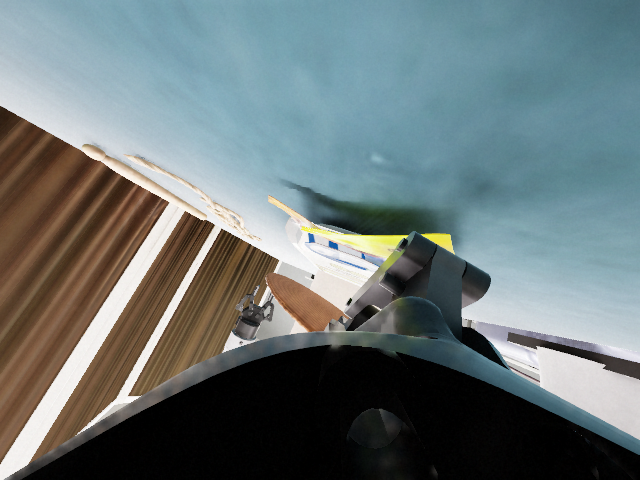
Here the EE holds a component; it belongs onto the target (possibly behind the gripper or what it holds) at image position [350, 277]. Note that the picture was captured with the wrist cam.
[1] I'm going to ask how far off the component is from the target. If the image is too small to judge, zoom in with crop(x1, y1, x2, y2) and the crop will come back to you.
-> crop(200, 160, 480, 440)
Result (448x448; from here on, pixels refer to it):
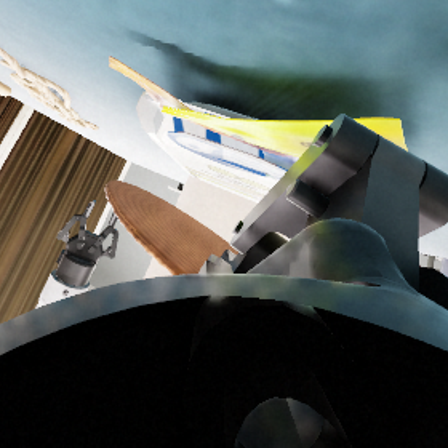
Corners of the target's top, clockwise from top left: (135, 125), (380, 218), (294, 218), (188, 175)
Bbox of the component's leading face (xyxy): [108, 179, 341, 361]
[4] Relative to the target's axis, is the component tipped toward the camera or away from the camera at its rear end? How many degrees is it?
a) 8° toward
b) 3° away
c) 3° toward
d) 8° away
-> b
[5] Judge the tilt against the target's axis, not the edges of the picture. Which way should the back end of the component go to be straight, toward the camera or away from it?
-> Toward the camera, by 3°.
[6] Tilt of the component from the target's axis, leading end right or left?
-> Right
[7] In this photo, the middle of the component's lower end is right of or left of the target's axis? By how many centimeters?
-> Left, 0.14 cm
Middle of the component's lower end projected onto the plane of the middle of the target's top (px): (239, 185)
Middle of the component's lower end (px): (215, 251)
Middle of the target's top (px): (241, 187)
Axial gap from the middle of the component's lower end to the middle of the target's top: 4.42 cm
